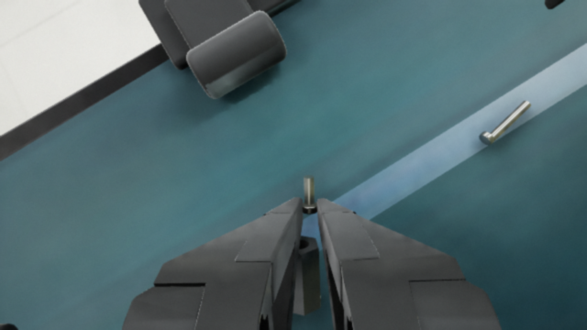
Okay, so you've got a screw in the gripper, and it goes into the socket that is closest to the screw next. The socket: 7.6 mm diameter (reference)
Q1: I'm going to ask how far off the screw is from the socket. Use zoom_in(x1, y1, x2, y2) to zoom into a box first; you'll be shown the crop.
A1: zoom_in(240, 150, 370, 280)
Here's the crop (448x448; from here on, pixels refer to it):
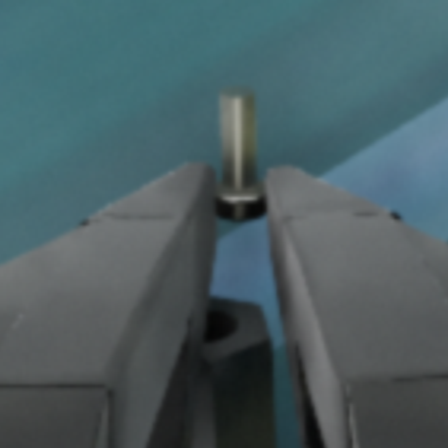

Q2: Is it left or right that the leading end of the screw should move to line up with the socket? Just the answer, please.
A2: Left

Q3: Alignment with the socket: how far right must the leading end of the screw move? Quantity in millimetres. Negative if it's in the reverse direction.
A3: -4.8

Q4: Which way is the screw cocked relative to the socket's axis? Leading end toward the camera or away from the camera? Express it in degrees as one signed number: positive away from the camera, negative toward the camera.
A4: 0

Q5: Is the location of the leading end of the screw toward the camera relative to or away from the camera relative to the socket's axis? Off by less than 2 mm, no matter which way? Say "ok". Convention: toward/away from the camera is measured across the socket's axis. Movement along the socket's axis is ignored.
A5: Away

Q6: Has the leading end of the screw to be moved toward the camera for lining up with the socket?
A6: Yes

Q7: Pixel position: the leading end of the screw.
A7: (241, 210)

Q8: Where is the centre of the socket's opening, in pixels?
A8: (204, 326)

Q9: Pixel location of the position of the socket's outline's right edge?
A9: (238, 324)

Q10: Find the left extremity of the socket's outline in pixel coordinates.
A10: (170, 327)

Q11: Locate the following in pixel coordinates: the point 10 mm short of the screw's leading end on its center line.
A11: (239, 129)

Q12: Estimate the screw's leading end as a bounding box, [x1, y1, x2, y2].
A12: [212, 199, 270, 223]

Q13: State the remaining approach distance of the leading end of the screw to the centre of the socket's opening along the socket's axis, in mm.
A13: 10.3 mm

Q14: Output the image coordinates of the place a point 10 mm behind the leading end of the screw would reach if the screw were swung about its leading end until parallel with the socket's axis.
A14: (238, 129)

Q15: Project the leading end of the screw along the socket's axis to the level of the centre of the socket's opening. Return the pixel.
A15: (244, 291)
